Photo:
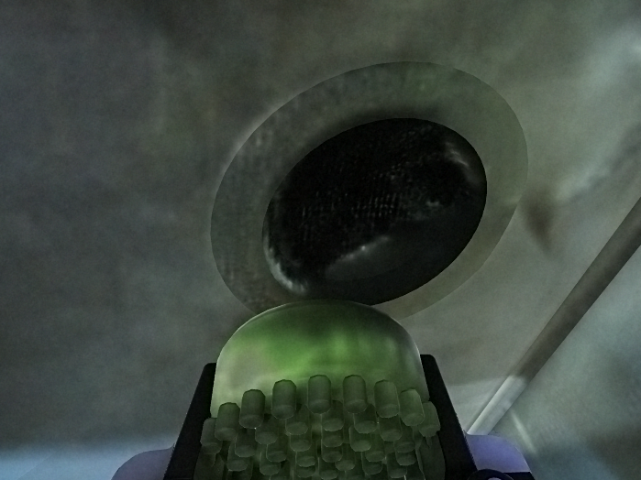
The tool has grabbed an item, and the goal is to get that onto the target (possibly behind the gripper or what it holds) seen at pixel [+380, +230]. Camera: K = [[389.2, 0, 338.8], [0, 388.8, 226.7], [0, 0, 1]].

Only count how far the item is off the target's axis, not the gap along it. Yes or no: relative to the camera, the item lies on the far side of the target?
Yes
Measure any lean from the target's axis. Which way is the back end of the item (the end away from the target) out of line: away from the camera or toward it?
Toward it
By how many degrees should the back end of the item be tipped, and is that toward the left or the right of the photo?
9.8°, toward the right.
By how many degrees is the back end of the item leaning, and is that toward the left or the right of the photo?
9.8°, toward the left.
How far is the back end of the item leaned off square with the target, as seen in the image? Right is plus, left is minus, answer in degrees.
-9.8°
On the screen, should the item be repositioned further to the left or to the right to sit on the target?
It should be repositioned further to the right.
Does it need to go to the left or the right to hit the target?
right
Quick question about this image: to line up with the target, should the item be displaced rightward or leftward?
It should be displaced rightward.
